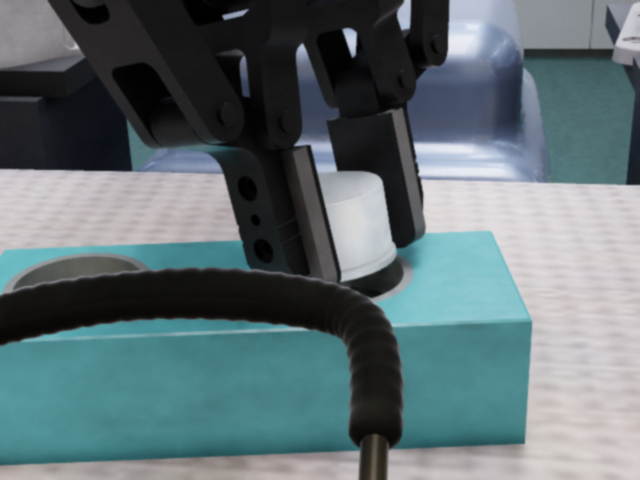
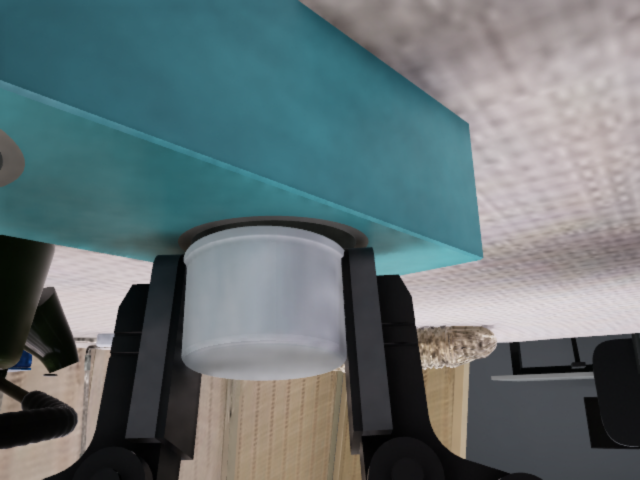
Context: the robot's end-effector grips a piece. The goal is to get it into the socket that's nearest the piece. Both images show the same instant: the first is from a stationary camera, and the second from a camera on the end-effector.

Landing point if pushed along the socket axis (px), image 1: (335, 274)
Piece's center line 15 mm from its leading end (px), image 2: (266, 331)
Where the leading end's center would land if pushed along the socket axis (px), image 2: (266, 245)
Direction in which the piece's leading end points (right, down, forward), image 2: [-0.03, -0.90, 0.44]
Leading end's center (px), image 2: (266, 262)
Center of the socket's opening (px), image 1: (340, 272)
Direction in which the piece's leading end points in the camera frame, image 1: [0.16, 0.94, 0.29]
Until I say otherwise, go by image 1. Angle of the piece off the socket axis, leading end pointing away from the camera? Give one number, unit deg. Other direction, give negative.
-7
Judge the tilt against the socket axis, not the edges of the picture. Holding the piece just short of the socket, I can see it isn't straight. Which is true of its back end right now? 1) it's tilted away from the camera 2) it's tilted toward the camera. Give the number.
1
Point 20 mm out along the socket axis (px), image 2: (274, 340)
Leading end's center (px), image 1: (334, 262)
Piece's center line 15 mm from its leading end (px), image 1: (326, 209)
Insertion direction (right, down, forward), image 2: [-0.02, -0.96, 0.28]
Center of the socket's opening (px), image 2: (274, 245)
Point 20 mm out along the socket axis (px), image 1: (338, 205)
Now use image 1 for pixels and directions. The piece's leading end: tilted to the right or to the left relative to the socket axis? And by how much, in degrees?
Right, 7°
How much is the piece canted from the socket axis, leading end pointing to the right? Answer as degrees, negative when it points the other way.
7
